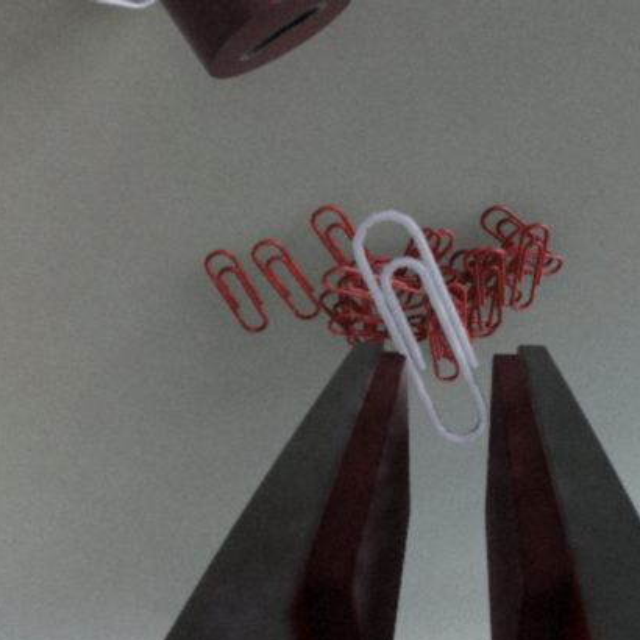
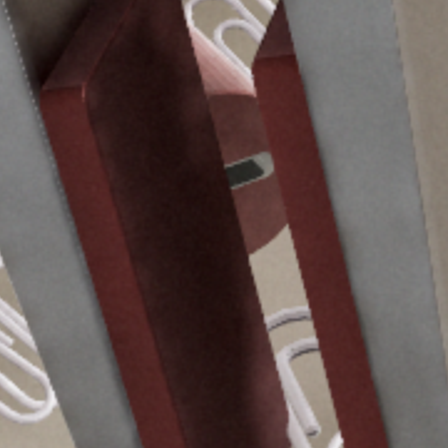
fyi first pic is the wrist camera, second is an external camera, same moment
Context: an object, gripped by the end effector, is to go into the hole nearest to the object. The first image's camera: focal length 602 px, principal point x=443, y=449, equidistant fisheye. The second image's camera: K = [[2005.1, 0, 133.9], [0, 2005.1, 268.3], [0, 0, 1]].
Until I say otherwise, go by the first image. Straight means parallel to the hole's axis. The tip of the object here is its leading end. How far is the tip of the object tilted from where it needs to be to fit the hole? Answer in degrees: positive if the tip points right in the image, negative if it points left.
+7°

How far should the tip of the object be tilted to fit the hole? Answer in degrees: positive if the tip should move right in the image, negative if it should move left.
-7°

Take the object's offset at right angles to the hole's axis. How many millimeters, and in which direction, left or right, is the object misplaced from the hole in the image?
2.4 mm, left

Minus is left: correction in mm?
2.4 mm

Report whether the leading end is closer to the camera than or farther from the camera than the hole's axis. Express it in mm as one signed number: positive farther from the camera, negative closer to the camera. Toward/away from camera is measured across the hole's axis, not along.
3.0

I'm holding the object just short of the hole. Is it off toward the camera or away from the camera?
It's off away from the camera.
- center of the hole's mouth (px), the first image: x=282, y=31
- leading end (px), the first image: x=373, y=212
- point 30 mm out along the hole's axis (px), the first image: x=428, y=260
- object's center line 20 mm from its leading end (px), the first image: x=443, y=368
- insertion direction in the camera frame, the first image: [-0.50, -0.76, -0.41]
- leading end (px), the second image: x=283, y=313
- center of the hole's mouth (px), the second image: x=221, y=180
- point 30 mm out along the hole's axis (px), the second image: x=340, y=312
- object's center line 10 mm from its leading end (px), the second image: x=311, y=368
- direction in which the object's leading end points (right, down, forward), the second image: [-0.16, -0.43, 0.89]
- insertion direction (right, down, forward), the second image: [-0.29, -0.40, 0.87]
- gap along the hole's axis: 22.5 mm
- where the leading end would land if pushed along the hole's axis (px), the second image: x=199, y=214
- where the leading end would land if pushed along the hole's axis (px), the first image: x=267, y=49

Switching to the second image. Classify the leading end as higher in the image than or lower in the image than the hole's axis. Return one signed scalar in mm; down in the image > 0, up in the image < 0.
3.2

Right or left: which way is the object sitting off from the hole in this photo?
left

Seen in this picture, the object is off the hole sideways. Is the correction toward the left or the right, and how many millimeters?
Toward the right, 2.1 mm

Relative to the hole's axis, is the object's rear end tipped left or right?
left

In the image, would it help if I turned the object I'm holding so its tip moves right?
No
